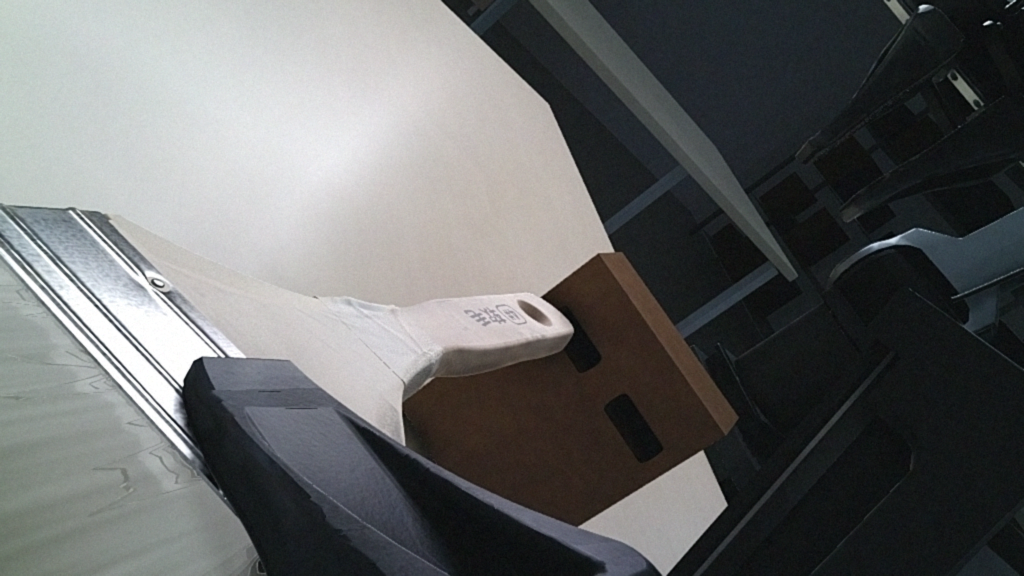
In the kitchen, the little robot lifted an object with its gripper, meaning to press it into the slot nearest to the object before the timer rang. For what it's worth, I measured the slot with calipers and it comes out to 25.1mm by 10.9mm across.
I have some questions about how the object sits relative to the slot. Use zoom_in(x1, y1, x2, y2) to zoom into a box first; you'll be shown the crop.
zoom_in(410, 190, 620, 400)
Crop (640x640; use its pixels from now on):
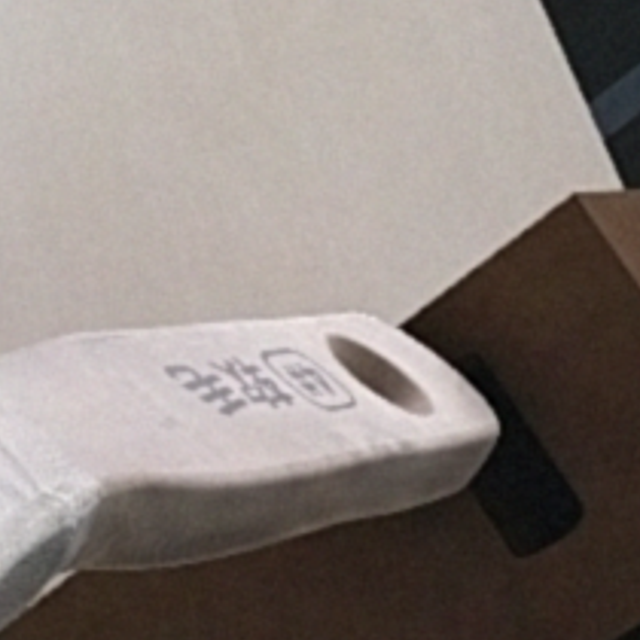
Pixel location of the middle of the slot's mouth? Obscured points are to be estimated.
(497, 455)
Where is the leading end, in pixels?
(429, 397)
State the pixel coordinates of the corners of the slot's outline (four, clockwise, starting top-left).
(405, 395), (473, 344), (590, 517), (520, 566)
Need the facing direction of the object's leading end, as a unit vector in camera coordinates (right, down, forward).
[0.40, -0.03, 0.92]
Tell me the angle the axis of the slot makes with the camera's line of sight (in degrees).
20
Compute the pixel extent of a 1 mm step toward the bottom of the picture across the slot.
8.3
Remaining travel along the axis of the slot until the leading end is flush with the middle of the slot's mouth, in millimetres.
5.2 mm
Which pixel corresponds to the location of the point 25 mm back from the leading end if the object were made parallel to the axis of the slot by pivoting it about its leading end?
(350, 416)
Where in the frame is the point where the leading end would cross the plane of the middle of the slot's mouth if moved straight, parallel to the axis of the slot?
(445, 393)
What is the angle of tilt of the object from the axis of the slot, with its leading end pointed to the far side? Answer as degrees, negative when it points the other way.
0
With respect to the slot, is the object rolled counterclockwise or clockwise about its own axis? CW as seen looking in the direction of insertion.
counterclockwise
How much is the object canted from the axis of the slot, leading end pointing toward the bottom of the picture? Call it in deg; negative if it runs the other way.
1
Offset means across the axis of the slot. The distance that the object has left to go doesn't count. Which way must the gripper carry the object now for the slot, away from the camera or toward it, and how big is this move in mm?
Toward the camera, 4.2 mm.
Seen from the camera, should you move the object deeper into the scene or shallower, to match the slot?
Shallower
